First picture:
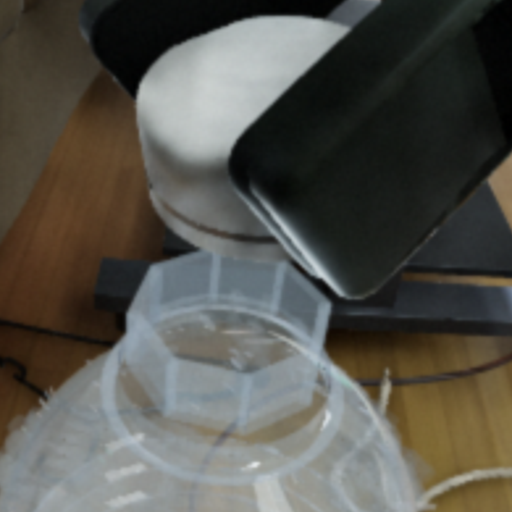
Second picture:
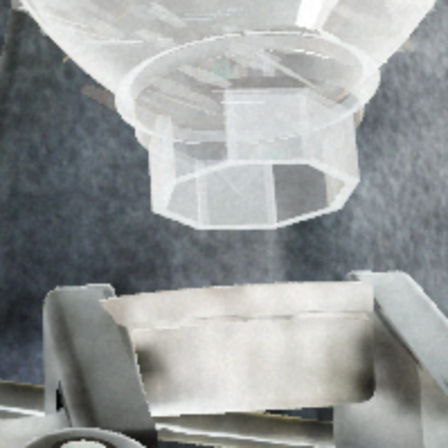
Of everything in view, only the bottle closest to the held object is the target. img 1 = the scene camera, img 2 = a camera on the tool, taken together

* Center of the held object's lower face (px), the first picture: [277, 168]
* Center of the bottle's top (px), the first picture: [231, 308]
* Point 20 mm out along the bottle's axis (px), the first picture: [249, 152]
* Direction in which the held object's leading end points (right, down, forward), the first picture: [0.06, 0.74, 0.67]
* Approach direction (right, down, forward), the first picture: [-0.11, 0.84, 0.54]
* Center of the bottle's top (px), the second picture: [254, 196]
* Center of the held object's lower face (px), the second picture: [231, 294]
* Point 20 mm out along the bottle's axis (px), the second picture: [268, 370]
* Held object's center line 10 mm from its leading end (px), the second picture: [238, 390]
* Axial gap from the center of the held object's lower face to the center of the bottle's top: 13.7 mm
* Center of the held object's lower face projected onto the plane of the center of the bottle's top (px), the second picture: [222, 171]
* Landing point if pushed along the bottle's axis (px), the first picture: [263, 266]

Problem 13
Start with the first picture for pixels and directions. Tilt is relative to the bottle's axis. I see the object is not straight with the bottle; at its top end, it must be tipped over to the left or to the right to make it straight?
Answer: It must be tipped to the right.

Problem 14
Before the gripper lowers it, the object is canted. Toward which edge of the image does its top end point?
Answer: Left

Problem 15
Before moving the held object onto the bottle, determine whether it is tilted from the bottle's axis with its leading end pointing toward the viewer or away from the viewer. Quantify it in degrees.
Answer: Away, 10°

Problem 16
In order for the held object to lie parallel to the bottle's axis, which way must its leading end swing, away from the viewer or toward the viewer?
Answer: Toward

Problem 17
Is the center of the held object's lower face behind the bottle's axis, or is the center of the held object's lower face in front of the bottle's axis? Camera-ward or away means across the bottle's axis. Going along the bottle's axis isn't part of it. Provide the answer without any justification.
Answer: Behind

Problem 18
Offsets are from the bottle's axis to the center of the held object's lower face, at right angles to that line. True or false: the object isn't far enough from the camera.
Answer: False

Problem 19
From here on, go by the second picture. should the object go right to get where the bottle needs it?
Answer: yes
